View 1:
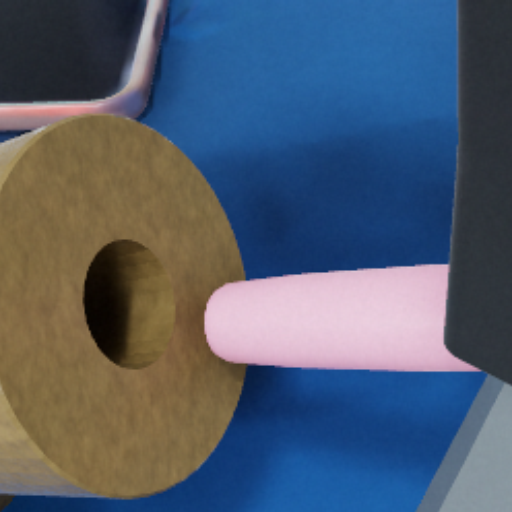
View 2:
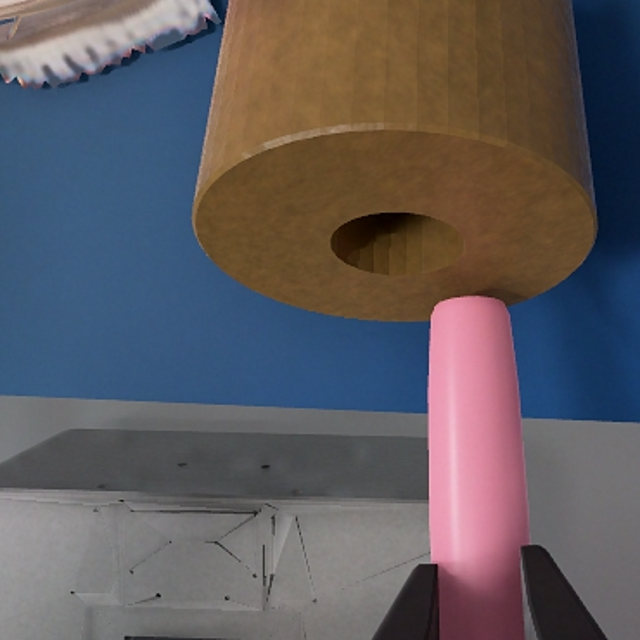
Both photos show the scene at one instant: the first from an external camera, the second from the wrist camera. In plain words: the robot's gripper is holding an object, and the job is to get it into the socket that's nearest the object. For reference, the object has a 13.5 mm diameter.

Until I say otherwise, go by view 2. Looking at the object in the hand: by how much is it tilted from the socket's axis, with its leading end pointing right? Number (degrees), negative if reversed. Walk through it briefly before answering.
Leading end at (469, 306)
30 mm back along its center line: (479, 519)
If it were straight, that would be at (474, 516)
The difference has a component of 5.8 px right
At about 7.46 px/mm, that's 5.8 / 7.46 = 0.8 mm
Its tail end leans asin(0.8 / 30) = 2° that way, so its leading end points left
Final answer: -2
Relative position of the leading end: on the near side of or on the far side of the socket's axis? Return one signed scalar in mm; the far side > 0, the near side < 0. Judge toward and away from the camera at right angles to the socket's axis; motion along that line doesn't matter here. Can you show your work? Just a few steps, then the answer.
View 2: leading end at (469, 306), socket at (397, 246)
View 1: leading end at (224, 322), socket at (130, 304)
Let g be the gap along the axis, d the offset away from view 2's camera, and s the offset to the right in view 2
s ≈ 10.3 mm
In view 2 it looks 8.8 mm out along the axis: 0.88 g + 0.47 d - 0.03 s = 8.8
In view 1 it looks 4.9 mm across the axis (down is positive): 0.84 d - 0.54 s = 4.9
Solving: g = 3.7 mm, d = 12.5 mm
Final answer: 12.5
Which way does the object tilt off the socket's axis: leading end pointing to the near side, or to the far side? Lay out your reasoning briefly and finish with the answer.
If it were straight, the object would be seen about 66° from end-on
It's seen about 74° from end-on
Its tail end leans 74 - 66 = 8° to the far side, so its leading end points to the near side
Final answer: near side
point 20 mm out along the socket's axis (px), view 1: (245, 285)
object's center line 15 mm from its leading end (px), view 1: (318, 320)
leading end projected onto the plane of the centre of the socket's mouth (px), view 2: (469, 284)
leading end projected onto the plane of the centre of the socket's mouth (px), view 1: (205, 325)
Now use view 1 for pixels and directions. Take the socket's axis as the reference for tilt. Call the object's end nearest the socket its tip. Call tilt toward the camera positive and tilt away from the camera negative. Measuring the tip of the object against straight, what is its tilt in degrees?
+5°
